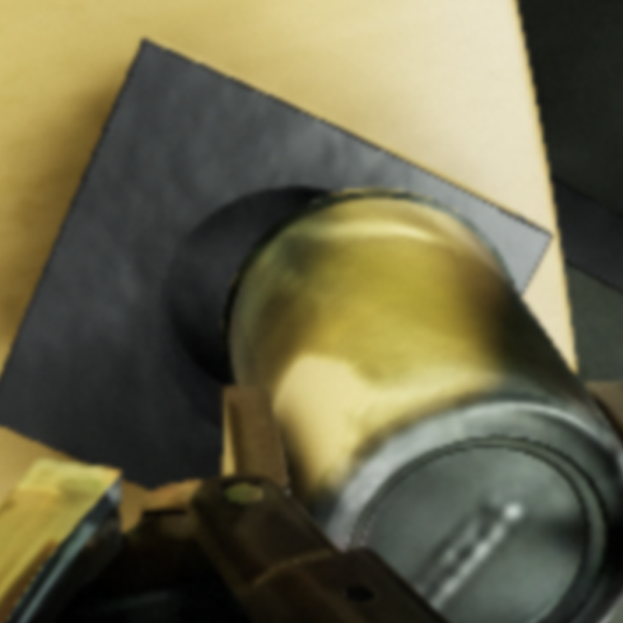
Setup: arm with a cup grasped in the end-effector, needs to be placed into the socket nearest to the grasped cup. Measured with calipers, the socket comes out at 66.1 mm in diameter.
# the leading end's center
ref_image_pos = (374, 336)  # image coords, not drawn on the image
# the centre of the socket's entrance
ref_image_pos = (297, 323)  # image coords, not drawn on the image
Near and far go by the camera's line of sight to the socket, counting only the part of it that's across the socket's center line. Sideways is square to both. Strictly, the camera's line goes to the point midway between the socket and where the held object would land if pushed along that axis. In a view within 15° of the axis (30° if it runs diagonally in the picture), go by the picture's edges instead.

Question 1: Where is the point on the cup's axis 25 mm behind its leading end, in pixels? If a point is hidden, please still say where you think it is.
(394, 378)
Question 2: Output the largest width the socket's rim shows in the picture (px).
278
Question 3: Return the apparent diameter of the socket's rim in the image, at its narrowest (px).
264
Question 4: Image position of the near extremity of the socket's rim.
(247, 192)
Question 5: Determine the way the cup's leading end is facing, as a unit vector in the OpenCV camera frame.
[0.02, -0.35, 0.94]
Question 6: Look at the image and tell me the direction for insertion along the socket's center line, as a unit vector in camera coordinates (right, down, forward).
[0.05, -0.30, 0.95]
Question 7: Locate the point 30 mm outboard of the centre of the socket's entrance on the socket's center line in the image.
(306, 361)
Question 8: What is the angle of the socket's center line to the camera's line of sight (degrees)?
15.4
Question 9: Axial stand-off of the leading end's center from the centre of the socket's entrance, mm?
Can't tell exactly at this size: roughly 3 to 29 mm. A closer look would help.
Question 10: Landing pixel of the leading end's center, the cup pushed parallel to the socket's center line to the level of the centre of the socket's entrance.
(361, 309)
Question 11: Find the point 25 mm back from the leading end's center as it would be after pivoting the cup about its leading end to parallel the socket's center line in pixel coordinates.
(391, 371)
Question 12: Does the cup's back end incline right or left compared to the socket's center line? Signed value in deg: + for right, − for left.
0.5
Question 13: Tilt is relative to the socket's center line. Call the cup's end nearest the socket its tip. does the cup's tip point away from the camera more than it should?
no
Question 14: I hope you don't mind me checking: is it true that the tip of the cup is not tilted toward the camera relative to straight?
No
